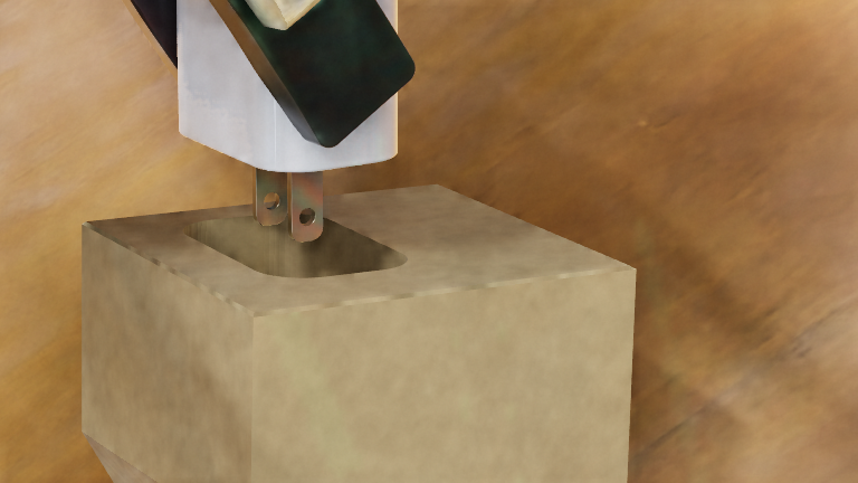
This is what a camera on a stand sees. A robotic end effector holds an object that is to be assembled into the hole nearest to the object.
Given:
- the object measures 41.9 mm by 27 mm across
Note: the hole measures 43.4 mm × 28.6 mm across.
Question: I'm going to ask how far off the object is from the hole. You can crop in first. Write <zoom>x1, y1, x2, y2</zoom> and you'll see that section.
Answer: <zoom>100, 0, 540, 440</zoom>
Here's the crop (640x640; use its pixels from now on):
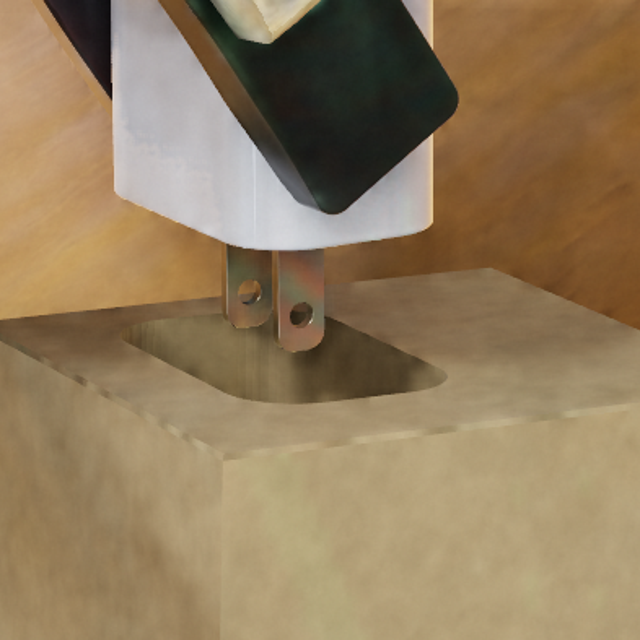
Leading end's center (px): (272, 337)
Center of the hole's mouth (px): (281, 354)
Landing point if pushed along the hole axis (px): (272, 353)
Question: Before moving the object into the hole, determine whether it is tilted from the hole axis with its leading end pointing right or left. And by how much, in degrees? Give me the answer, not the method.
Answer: 1° right
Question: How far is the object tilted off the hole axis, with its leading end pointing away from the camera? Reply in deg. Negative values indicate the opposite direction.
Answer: 1
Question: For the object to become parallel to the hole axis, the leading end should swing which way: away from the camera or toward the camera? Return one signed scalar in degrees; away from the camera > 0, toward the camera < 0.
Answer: -1
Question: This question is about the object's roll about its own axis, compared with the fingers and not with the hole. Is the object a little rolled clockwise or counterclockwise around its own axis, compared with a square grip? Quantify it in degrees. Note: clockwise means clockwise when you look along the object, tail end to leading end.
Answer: 1° counterclockwise
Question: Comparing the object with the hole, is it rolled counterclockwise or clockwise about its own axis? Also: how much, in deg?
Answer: 2° counterclockwise
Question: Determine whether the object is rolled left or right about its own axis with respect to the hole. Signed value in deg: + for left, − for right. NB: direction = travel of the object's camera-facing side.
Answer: -2
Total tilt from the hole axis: 2°
